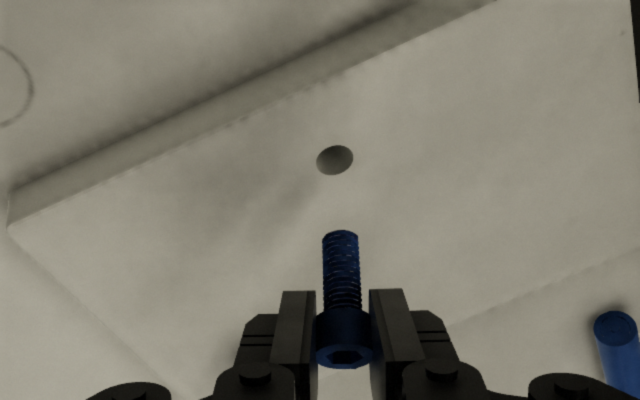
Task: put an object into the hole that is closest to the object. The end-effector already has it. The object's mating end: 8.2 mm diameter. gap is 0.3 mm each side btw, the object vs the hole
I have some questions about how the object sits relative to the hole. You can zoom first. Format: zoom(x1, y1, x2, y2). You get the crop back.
zoom(190, 100, 490, 400)
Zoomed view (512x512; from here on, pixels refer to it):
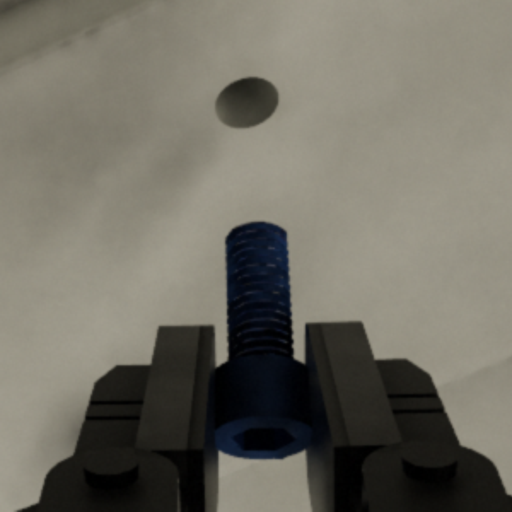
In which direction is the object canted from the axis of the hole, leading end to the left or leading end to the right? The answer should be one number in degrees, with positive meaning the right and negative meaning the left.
14.2
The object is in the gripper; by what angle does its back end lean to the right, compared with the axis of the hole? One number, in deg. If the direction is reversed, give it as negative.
-14.2
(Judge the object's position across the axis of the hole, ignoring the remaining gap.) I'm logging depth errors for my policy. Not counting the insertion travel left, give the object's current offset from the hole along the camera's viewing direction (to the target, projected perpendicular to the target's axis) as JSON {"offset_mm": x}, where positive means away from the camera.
{"offset_mm": 4}
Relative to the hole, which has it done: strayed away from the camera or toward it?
away
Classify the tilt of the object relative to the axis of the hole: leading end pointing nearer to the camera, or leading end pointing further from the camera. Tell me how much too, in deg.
nearer, 8.7°
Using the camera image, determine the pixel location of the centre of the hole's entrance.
[247, 103]
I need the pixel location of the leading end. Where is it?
[256, 236]
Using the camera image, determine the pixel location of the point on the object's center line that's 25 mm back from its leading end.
[261, 411]
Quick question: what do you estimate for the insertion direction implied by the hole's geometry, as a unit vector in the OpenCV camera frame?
[-0.22, -0.66, 0.72]
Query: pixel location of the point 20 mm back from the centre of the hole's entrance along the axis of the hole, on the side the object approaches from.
[282, 200]
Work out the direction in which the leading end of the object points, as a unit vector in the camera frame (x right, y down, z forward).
[-0.01, -0.81, 0.58]
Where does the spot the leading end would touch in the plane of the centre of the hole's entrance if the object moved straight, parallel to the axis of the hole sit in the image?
[222, 135]
